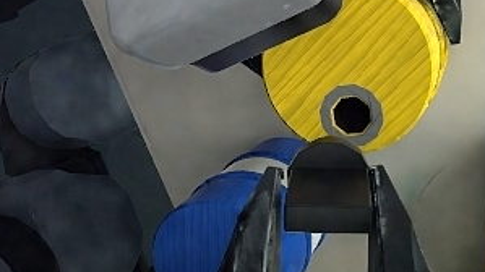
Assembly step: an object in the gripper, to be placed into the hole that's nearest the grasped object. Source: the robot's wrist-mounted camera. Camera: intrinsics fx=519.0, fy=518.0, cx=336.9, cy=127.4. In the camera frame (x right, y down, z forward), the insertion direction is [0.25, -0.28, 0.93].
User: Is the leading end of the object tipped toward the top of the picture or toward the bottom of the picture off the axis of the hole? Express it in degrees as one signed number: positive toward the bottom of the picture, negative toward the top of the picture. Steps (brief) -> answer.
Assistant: Leading end at (330, 149)
30 mm back along its center line: (328, 194)
If it were straight, that would be at (299, 187)
The difference has a component of 5.6 px toward the bottom of the picture
At about 3.7 px/mm, that's 5.6 / 3.7 = 1.5 mm
Its rear end leans asin(1.5 / 30) = 3° that way, so its leading end points toward the top of the picture
Final answer: -3
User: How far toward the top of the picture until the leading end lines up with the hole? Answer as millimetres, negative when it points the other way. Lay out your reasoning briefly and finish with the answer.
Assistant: Leading end at (330, 149), hole at (351, 116)
Gap along the axis ≈ 24.0 mm
Pushed straight in, it lands at (349, 127)
Its miss has a component of 11.3 px toward the bottom of the picture
Scale that way ≈ 2.79 px/mm
Offset = 11.3 / 2.79 = 4.1 mm
Final answer: 4.1
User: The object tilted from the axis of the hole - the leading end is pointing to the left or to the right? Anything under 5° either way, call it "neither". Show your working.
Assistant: Leading end at (330, 149)
30 mm back along its center line: (328, 194)
If it were straight, that would be at (299, 187)
The difference has a component of 28.4 px to the right
At about 3.87 px/mm, that's 28.4 / 3.87 = 7.3 mm
Its rear end leans asin(7.3 / 30) = 14° that way, so its leading end points to the left
Final answer: left
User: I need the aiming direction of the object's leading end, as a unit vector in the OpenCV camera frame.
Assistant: [0.01, -0.33, 0.94]
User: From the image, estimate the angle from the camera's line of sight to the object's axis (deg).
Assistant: 22°
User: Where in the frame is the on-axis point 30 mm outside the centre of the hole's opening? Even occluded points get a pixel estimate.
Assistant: (327, 142)
